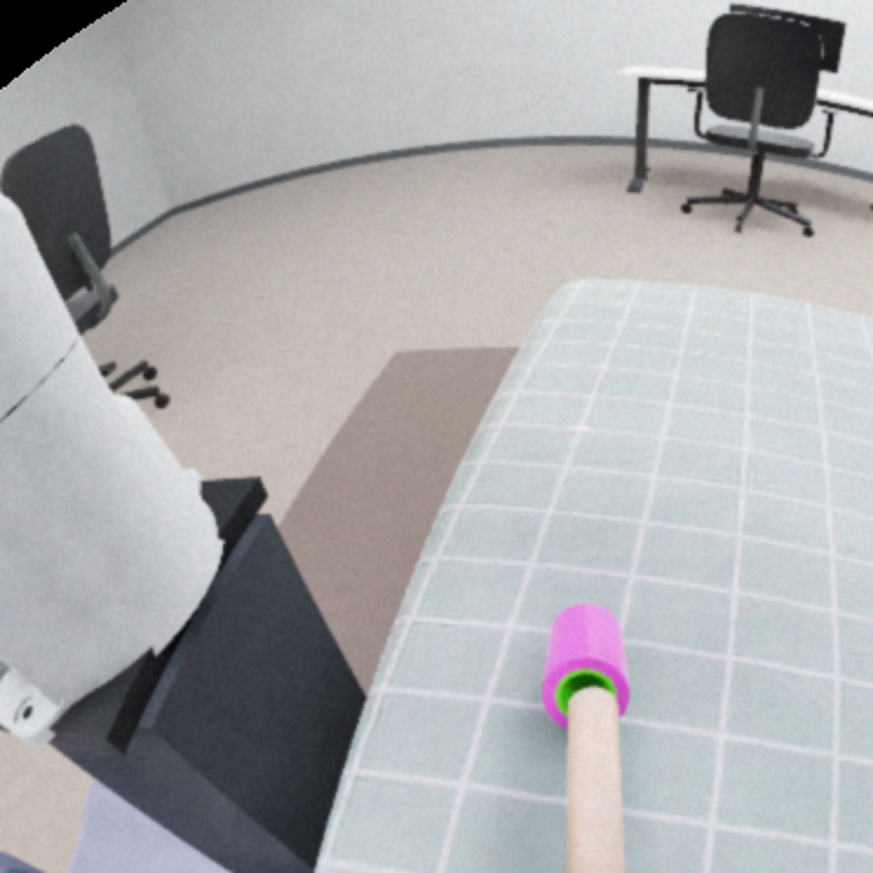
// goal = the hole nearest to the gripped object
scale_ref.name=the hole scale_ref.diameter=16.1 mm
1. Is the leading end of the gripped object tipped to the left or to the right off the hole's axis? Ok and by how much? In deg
0°
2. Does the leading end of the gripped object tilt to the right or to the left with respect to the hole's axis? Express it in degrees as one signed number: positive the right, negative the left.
0
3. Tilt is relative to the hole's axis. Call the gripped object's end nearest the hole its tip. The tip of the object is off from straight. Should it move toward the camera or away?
away
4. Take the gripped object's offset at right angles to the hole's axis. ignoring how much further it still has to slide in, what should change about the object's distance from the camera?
make it farther
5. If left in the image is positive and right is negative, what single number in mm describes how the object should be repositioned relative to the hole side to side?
+2 mm
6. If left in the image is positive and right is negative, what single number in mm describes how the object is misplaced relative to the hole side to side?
-2 mm
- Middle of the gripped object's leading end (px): (592, 697)
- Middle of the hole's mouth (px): (585, 696)
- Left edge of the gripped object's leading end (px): (571, 698)
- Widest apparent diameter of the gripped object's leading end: 43 px
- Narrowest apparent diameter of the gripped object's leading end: 28 px
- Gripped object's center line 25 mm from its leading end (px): (594, 764)
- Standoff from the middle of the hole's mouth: 4 mm
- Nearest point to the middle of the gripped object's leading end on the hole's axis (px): (585, 702)
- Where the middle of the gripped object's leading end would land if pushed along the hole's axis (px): (592, 691)
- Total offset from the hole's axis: 3 mm
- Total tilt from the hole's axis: 20°
